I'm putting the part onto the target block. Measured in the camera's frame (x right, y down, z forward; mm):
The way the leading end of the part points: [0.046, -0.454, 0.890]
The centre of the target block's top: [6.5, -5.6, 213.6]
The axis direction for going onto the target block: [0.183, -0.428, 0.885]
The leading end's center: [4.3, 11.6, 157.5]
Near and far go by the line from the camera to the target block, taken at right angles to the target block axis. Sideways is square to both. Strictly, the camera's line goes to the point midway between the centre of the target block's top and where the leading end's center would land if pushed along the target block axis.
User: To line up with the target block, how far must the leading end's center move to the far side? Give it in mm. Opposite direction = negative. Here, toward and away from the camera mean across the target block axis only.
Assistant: 11

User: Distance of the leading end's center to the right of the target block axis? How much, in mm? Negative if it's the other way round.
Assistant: 6

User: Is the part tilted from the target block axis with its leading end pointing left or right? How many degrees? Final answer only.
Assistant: left, 8°
